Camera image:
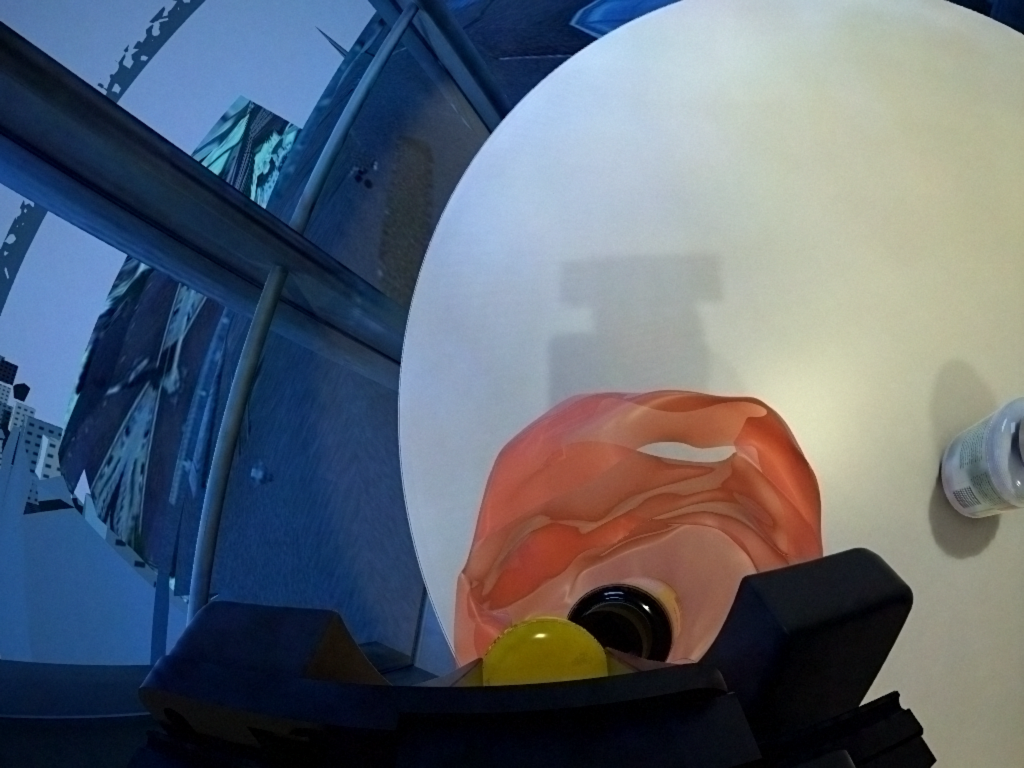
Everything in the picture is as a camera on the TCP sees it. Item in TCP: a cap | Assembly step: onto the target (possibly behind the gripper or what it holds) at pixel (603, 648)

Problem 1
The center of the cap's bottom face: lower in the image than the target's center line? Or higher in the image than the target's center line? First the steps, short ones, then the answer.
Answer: Leading end at x=545, y=673, target at x=603, y=648
Gap along the axis ≈ 37.7 mm
Pushed straight on, it lands at x=577, y=653
Its miss has a component of 5.2 px down in the image
Scale that way ≈ 2.37 px/mm
Offset = 5.2 / 2.37 = 2.2 mm
Answer: lower

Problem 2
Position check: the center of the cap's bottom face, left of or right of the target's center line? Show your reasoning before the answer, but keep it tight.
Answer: Leading end at x=545, y=673, target at x=603, y=648
Gap along the axis ≈ 37.7 mm
Pushed straight on, it lands at x=577, y=653
Its miss has a component of 25.8 px left
Scale that way ≈ 2.45 px/mm
Offset = 25.8 / 2.45 = 10.5 mm
Answer: left

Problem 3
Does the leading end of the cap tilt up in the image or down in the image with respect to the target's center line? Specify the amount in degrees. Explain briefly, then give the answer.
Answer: Leading end at x=545, y=673
10 mm back along its center line: x=545, y=680
If it were straight, that would be at x=534, y=680
The difference has a component of 0.6 px up in the image
At about 2.96 px/mm, that's 0.6 / 2.96 = 0.2 mm
Its tail end leans asin(0.2 / 10) = 1° that way, so its leading end points down in the image
Answer: 1° down

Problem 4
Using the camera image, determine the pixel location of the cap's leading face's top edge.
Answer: x=545, y=616

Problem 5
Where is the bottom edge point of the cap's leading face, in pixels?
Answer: x=544, y=728

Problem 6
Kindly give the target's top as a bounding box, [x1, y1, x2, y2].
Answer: [564, 610, 643, 685]

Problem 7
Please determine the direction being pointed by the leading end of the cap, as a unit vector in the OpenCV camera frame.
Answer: [0.05, 0.37, 0.93]

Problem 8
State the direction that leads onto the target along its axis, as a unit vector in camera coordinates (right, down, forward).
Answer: [0.40, 0.33, 0.86]
